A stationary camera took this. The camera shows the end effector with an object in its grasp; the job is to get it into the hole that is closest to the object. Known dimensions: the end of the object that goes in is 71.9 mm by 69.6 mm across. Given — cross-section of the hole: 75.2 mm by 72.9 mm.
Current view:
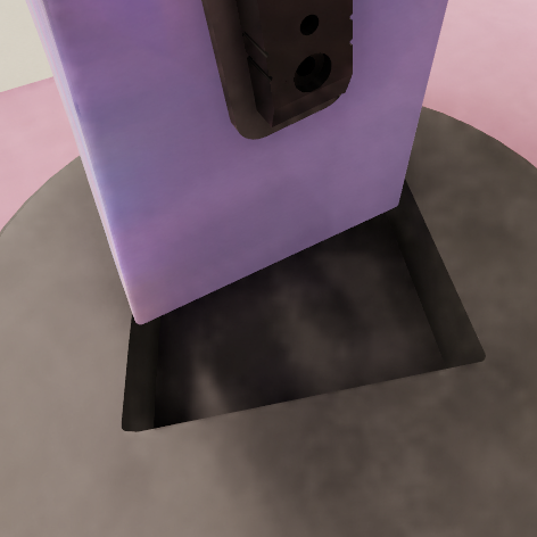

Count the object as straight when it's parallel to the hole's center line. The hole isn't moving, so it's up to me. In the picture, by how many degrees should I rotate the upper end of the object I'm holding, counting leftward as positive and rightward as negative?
2°

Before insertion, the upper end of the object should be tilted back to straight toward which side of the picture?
Left

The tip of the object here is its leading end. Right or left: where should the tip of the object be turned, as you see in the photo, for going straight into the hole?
right

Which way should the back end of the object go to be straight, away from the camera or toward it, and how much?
Away from the camera, 3 degrees.

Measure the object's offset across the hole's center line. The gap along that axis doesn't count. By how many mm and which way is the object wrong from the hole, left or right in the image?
12.5 mm left

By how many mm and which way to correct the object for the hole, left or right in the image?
12.5 mm right

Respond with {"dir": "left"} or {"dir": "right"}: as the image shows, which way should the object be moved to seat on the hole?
{"dir": "right"}

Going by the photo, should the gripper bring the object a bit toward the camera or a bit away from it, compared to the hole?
A bit toward the camera, 29.0 mm.

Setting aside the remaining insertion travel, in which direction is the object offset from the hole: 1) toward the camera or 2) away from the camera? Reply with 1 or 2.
2

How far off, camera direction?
29.0 mm too far from the camera.

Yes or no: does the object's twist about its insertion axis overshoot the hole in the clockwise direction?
No
